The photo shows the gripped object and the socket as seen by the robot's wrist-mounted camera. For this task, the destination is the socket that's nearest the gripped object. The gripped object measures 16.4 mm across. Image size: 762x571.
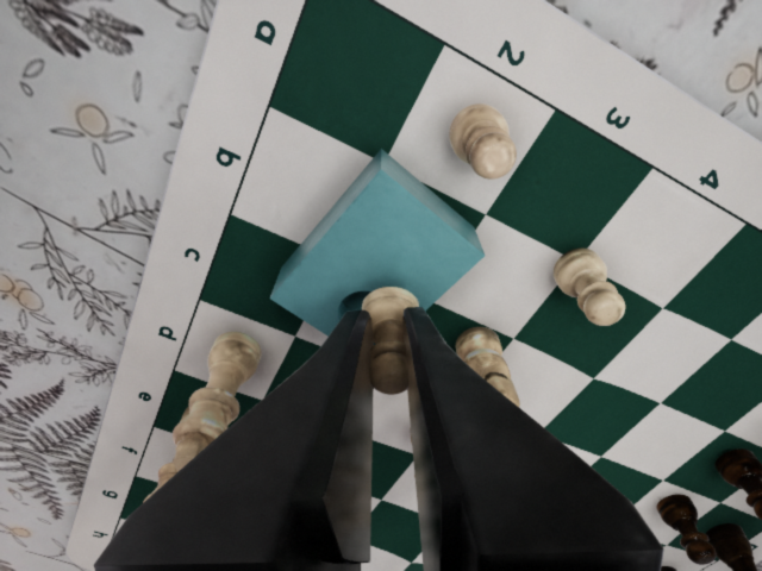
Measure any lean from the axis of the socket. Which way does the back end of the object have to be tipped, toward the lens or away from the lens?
Toward the lens
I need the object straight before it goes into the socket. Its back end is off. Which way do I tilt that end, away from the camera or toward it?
Toward the camera.
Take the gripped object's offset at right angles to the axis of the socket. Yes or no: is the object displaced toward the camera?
Yes
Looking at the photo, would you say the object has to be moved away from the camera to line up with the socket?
Yes
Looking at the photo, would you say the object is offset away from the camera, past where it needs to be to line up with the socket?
No
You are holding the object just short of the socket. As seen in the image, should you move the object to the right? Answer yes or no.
No
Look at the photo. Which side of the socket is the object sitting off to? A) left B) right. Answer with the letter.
B
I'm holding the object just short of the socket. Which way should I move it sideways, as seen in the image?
Left.
